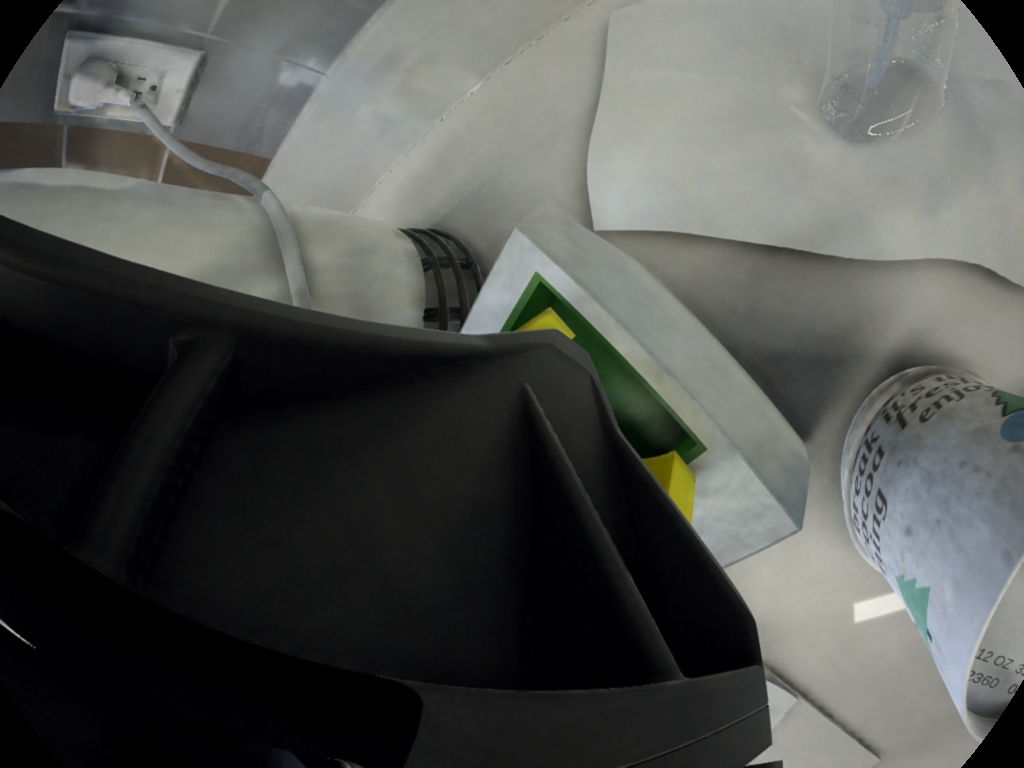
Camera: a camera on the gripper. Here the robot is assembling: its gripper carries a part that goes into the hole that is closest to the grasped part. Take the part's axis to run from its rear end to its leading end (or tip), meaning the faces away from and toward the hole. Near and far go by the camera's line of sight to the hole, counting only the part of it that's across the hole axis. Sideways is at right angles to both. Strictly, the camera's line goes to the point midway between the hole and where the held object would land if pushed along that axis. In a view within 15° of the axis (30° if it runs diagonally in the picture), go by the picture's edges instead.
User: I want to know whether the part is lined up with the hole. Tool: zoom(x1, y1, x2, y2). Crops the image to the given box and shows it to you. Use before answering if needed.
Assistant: zoom(410, 210, 810, 610)
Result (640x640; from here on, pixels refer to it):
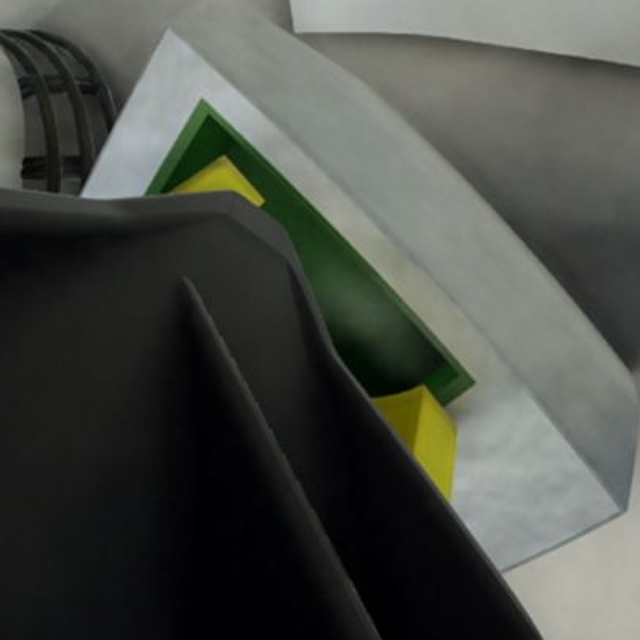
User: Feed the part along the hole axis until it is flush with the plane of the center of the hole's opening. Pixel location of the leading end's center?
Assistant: x=308, y=323
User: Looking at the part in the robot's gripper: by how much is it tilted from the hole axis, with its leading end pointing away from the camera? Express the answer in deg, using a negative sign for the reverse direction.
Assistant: +11
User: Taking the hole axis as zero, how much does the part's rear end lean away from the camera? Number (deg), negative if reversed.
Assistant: -11
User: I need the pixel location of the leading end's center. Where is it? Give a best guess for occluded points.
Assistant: x=285, y=341
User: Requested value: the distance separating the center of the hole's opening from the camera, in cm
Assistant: 12.3 cm
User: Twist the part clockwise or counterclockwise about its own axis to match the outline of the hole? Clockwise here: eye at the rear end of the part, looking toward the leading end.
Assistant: counterclockwise
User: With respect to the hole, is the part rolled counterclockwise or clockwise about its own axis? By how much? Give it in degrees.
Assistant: clockwise, 8°
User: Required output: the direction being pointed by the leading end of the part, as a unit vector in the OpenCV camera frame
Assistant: [0.42, -0.37, 0.83]
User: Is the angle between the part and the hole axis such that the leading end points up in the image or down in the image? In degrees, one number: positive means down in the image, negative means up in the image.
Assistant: -10
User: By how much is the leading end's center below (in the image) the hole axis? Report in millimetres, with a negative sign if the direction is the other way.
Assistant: +7.3
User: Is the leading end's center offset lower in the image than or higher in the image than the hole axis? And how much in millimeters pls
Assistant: lower, 7.3 mm
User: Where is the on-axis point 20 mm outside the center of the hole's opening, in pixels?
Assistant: x=219, y=337
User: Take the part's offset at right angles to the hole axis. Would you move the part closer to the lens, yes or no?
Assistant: No
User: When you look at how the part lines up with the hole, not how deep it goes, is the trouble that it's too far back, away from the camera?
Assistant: No
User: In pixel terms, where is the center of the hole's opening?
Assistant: x=281, y=294
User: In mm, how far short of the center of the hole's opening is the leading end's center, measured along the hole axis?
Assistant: 8.6 mm
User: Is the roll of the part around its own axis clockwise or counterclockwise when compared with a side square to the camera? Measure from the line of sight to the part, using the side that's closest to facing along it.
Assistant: clockwise
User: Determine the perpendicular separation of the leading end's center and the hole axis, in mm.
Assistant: 7.4 mm
